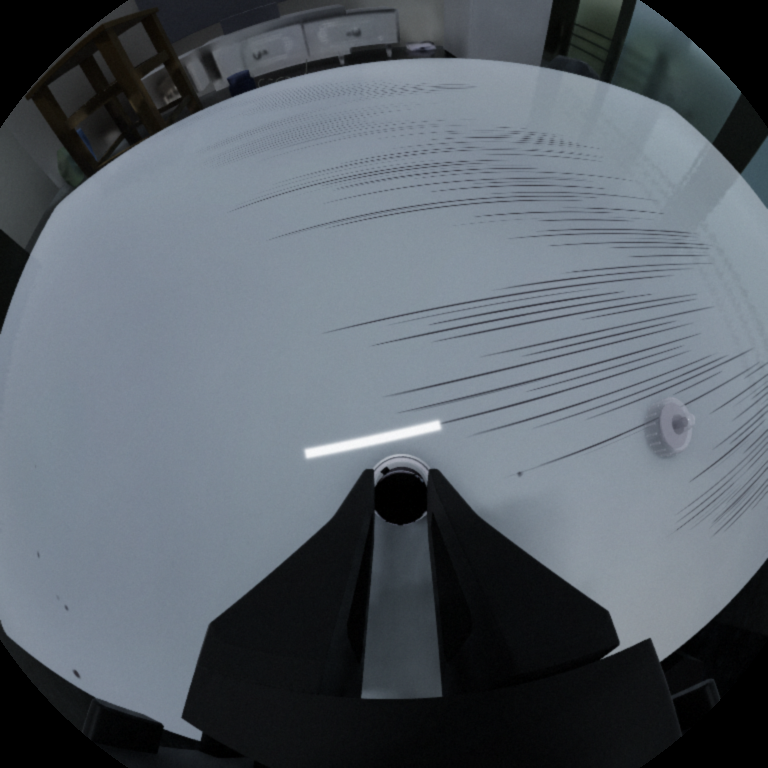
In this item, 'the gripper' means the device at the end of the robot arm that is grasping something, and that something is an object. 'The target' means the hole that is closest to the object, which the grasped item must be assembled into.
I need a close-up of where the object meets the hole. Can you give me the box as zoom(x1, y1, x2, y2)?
zoom(350, 430, 470, 550)
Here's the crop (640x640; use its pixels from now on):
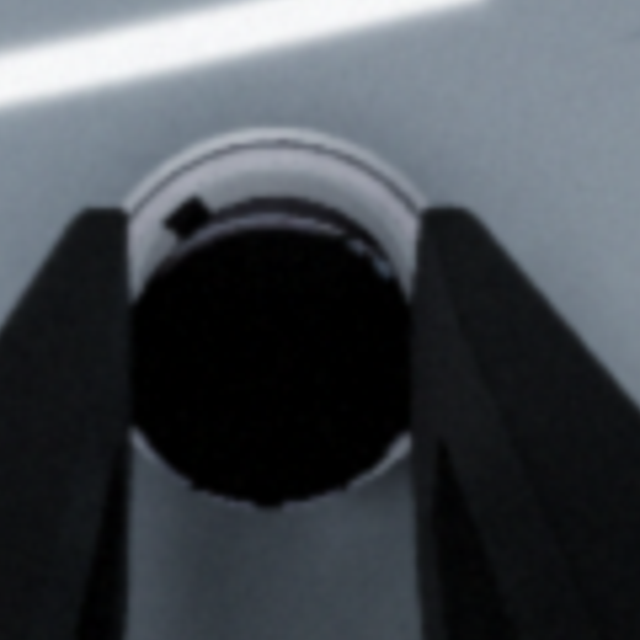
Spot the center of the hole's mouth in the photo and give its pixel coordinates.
(274, 317)
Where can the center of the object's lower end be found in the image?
(270, 357)
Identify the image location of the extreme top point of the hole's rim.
(273, 167)
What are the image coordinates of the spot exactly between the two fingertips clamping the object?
(272, 277)
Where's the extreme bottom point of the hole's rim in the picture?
(274, 467)
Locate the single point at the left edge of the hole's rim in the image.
(121, 317)
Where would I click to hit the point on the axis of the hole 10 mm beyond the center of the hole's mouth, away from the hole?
(272, 321)
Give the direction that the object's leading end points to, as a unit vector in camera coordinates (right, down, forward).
[0.02, 0.10, 0.99]
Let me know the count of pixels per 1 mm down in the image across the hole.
13.3
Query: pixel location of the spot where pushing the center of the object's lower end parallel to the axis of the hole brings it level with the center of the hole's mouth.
(272, 350)
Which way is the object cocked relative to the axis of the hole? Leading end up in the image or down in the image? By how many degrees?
Unclear from this view: somewhere between 37.0° up and 7.0° up. I'd look again from closer, or from another side.
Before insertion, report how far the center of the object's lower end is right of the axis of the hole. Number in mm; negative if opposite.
-0.1
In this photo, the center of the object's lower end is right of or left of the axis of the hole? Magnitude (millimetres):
left, 0.1 mm
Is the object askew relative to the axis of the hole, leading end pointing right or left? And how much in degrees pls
Can't tell exactly from this view: probably between 20.0° left and 10.0° right. I'd look again from closer, or from another side.
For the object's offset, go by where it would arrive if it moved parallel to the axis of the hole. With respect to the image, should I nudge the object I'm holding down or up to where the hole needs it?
up
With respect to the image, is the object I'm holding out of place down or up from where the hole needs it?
down
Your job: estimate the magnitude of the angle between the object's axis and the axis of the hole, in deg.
12.0°
